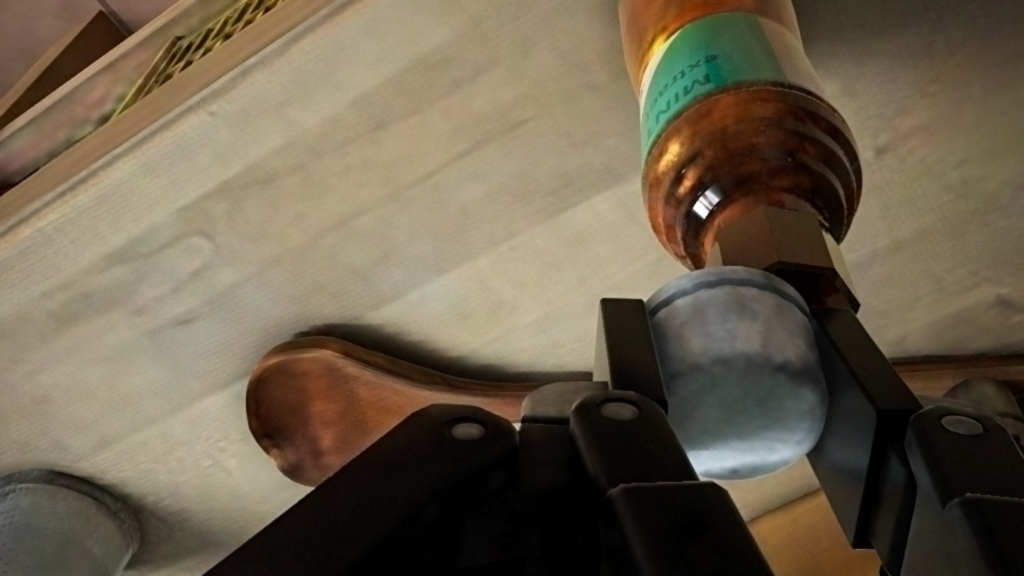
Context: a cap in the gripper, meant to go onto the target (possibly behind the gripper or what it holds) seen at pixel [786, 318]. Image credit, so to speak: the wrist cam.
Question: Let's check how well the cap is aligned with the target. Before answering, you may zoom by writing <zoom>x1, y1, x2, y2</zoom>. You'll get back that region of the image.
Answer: <zoom>510, 60, 940, 490</zoom>
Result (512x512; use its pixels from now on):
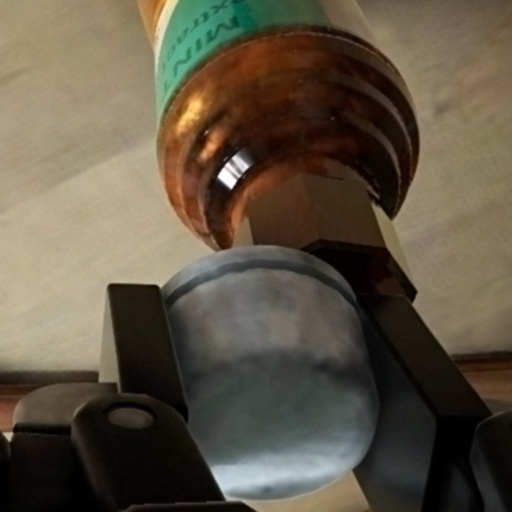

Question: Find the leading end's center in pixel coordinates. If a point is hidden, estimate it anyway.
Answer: (250, 328)

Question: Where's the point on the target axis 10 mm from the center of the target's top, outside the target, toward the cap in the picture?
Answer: (341, 354)

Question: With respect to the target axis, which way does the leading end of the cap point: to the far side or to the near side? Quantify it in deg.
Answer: Near side, 1°

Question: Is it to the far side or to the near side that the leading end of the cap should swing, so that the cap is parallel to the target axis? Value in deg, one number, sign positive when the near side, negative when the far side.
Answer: -1

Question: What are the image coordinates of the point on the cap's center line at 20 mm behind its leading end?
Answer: (269, 433)

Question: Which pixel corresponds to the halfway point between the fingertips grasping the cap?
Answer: (247, 354)

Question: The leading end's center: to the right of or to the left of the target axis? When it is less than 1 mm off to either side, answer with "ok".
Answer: Left

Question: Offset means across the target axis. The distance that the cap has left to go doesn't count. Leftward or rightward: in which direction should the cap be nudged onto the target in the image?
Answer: Rightward

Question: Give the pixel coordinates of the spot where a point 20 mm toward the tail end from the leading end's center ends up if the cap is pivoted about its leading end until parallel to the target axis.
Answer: (268, 431)

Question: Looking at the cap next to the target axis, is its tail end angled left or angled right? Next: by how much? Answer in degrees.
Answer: 0°

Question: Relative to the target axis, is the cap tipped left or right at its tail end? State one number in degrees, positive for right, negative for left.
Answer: 0

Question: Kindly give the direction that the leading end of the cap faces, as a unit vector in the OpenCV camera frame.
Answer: [0.04, -0.62, 0.78]

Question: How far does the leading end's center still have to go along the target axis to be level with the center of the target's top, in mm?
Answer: 5.0 mm

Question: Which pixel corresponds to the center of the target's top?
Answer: (328, 307)

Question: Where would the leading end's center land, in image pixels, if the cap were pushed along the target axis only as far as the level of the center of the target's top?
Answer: (246, 306)
